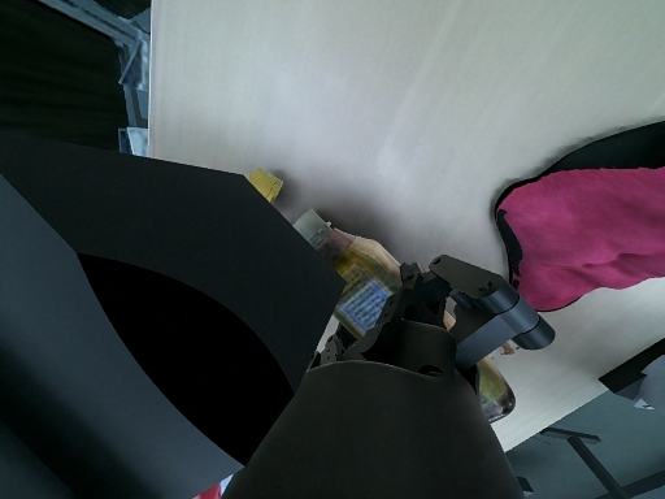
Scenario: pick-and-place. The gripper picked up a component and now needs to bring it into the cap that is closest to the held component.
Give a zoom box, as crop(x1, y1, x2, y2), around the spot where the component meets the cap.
crop(240, 140, 420, 320)
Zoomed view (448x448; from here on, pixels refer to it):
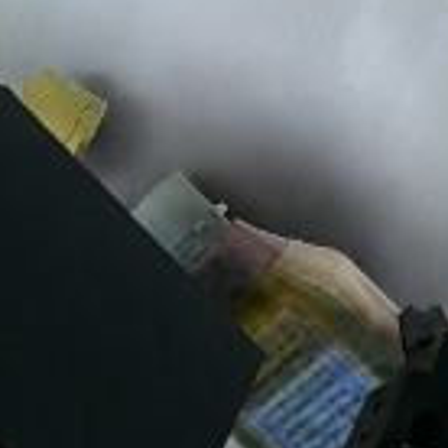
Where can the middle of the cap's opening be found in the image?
(81, 147)
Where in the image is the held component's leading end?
(152, 198)
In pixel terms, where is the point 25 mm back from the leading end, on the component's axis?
(204, 251)
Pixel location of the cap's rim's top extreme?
(103, 110)
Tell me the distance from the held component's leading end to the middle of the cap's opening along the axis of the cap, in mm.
26.8 mm
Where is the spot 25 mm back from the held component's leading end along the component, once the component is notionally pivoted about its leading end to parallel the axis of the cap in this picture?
(214, 236)
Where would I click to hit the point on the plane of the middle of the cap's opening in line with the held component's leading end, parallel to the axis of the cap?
(79, 155)
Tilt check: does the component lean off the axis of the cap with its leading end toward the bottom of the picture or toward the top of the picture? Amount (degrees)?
up, 14.0°
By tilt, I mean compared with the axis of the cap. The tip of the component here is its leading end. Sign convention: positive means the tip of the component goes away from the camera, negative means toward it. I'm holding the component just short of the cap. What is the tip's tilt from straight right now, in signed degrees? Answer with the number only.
15.8
